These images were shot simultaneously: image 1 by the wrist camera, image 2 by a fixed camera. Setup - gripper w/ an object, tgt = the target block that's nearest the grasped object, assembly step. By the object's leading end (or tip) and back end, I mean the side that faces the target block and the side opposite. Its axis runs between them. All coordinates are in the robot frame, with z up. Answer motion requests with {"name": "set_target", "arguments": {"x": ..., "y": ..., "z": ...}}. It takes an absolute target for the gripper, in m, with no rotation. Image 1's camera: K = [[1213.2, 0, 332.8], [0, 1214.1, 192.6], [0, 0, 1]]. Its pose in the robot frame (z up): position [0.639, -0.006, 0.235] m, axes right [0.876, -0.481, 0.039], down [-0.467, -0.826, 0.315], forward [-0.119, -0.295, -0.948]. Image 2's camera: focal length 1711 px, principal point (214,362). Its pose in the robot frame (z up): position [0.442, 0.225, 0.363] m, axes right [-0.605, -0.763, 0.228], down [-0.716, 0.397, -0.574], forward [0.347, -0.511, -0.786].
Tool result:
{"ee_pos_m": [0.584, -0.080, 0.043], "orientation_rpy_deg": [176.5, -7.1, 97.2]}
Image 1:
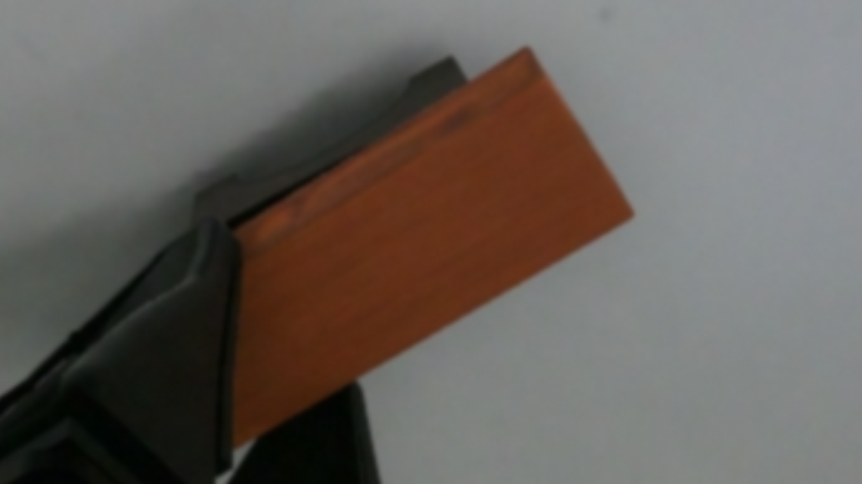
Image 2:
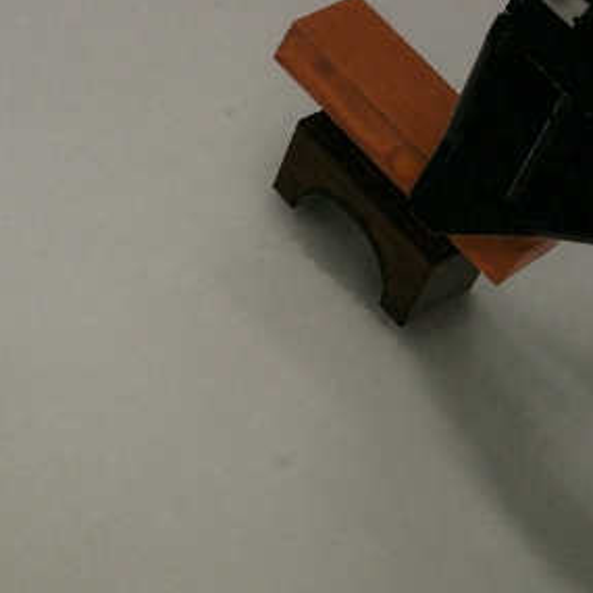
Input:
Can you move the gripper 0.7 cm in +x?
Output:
{"name": "set_target", "arguments": {"x": 0.591, "y": -0.080, "z": 0.043}}
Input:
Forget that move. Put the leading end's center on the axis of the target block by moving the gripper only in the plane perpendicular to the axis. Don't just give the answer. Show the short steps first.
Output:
Now at [0.584, -0.080, 0.043]
Move by [0.002, -0.004, 0.000]
x: 0.584 + 0.002 = 0.586
y: -0.080 - 0.004 = -0.084
z: 0.043 + 0.000 = 0.043
Answer: {"name": "set_target", "arguments": {"x": 0.586, "y": -0.084, "z": 0.043}}
